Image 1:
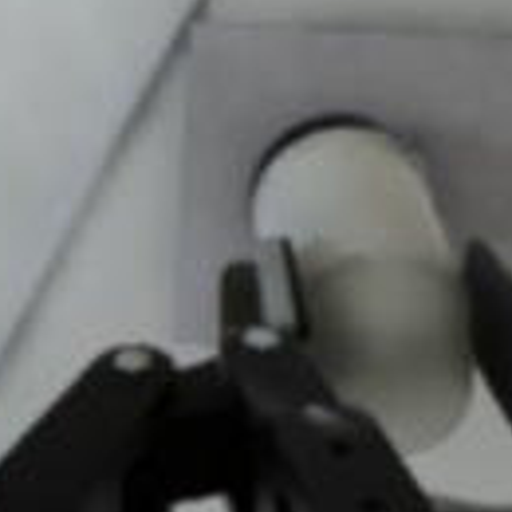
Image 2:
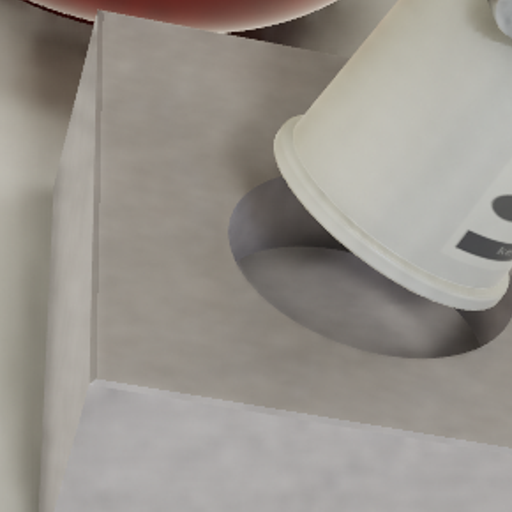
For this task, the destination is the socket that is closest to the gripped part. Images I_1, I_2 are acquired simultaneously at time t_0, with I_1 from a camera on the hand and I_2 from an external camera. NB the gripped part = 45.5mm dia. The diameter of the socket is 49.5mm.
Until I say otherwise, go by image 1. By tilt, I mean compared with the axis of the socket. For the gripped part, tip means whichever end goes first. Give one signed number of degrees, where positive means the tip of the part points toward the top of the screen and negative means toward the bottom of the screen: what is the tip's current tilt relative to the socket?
20
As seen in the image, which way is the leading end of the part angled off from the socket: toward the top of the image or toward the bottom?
top
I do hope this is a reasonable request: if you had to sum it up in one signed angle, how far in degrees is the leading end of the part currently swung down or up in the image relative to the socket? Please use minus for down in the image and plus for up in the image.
+20°
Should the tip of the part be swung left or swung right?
It should be swung right.
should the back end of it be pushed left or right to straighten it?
left
